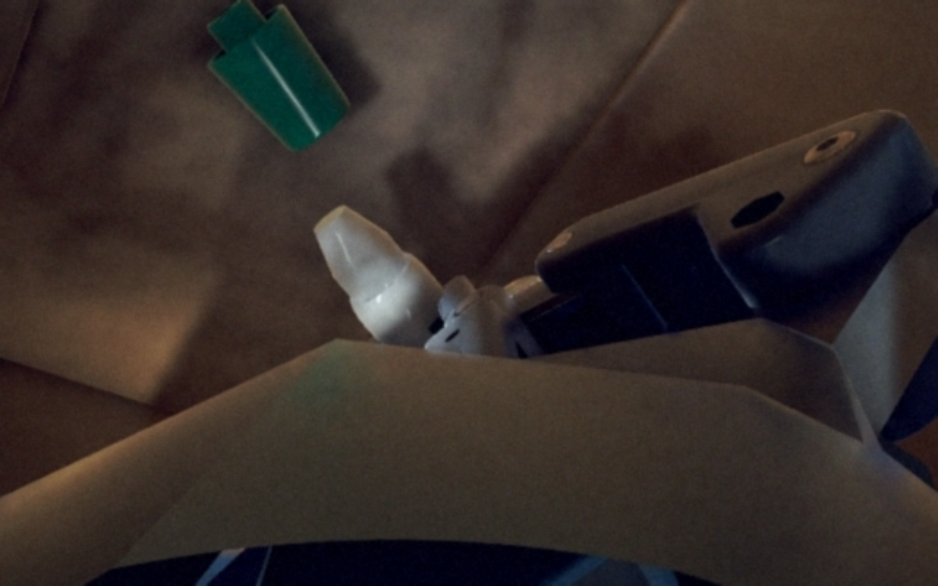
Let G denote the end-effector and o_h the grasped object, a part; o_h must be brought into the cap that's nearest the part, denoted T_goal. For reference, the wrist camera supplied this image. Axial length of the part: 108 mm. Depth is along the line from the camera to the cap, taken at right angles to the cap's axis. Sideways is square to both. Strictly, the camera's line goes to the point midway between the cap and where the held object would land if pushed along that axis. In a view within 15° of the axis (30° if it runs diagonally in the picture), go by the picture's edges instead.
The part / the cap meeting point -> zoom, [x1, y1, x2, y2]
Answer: [180, 10, 500, 330]
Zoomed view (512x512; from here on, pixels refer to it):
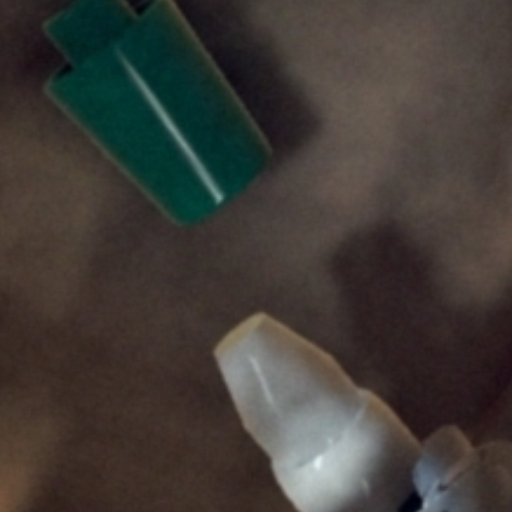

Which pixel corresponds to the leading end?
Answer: (239, 333)

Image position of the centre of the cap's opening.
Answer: (224, 186)

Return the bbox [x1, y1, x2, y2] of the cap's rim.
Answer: [180, 150, 268, 223]

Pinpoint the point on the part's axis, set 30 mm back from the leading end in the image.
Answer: (381, 502)

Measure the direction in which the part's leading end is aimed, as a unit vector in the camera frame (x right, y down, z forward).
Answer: [-0.57, -0.72, -0.40]

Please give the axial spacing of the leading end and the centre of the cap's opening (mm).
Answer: 12 mm

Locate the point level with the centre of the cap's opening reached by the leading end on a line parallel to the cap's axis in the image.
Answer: (177, 263)

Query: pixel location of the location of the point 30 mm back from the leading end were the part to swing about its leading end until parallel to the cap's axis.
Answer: (378, 491)

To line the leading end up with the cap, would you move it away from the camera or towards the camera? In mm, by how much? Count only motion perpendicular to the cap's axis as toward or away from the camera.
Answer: Away, 15 mm

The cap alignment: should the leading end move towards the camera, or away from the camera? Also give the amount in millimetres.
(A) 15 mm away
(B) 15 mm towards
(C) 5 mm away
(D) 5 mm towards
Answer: A

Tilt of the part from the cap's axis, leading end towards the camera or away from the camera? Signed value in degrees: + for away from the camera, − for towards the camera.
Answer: 6

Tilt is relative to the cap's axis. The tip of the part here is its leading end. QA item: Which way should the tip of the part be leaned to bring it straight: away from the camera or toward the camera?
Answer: The tip should be leaned 6° toward the camera.
